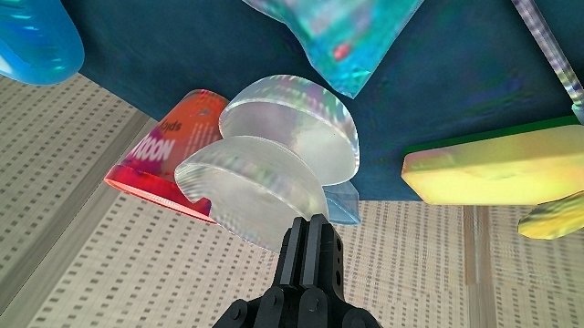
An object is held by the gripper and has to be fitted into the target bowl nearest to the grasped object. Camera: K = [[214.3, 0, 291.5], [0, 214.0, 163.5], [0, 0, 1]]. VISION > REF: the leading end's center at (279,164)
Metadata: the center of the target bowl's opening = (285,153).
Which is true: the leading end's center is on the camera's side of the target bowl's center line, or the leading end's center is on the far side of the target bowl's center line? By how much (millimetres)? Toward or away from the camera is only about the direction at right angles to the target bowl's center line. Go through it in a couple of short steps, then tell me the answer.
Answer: Leading end at (279,164), target bowl at (285,153)
Gap along the axis ≈ 7.3 mm
Pushed straight in, it lands at (282,157)
Its miss has a component of 5.4 px away from the camera
Scale that way ≈ 0.5 px/mm
Offset = 5.4 / 0.5 = 10.8 mm
Answer: 10.8 mm to the far side
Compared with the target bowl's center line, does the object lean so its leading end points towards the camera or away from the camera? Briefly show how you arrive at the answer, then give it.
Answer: If it were straight, the object would be seen about 67° from end-on
It's seen about 56° from end-on
Its rear end leans 67 - 56 = 11° towards the camera, so its leading end points away from the camera
Answer: Away
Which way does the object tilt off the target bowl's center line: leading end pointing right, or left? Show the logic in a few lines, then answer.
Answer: Leading end at (279,164)
50 mm back along its center line: (250,211)
If it were straight, that would be at (258,218)
The difference has a component of 9.8 px left
At about 1.31 px/mm, that's 9.8 / 1.31 = 7.5 mm
Its rear end leans asin(7.5 / 50) = 9° that way, so its leading end points right
Answer: Right
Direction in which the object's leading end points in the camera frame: [0.40, -0.71, 0.58]
